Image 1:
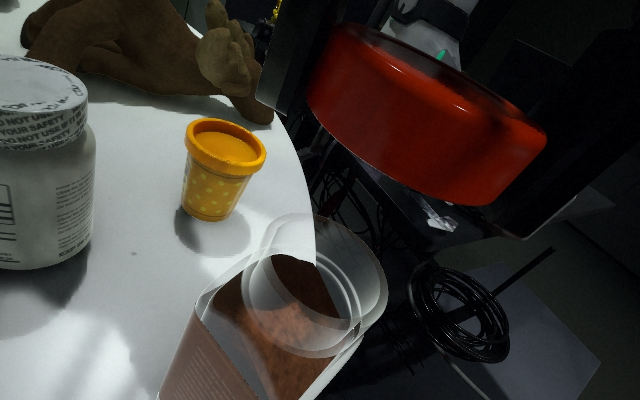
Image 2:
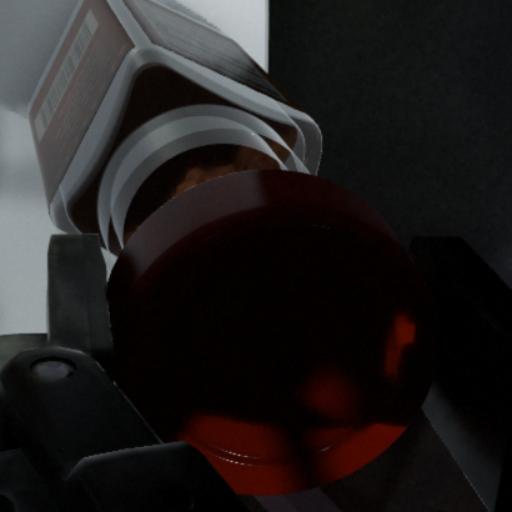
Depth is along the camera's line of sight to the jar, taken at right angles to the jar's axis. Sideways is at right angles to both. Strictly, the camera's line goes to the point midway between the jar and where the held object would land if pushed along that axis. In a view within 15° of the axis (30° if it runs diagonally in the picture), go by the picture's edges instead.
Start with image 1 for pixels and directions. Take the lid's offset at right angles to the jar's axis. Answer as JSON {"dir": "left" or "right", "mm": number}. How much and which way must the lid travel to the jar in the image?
{"dir": "right", "mm": 3.2}
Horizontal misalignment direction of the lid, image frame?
left
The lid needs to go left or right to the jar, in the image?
Right
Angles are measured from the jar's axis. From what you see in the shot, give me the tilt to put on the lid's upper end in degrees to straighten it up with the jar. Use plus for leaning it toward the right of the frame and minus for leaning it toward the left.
2°
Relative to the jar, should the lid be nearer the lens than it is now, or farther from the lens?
Nearer
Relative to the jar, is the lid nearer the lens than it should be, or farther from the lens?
Farther
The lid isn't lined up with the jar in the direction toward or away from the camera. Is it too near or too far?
Too far
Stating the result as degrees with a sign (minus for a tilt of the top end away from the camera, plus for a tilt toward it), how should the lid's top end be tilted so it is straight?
-2°
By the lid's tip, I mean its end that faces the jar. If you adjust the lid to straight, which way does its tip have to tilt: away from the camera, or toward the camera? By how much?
Toward the camera, 2 degrees
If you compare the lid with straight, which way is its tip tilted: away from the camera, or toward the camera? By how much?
Away from the camera, 2 degrees
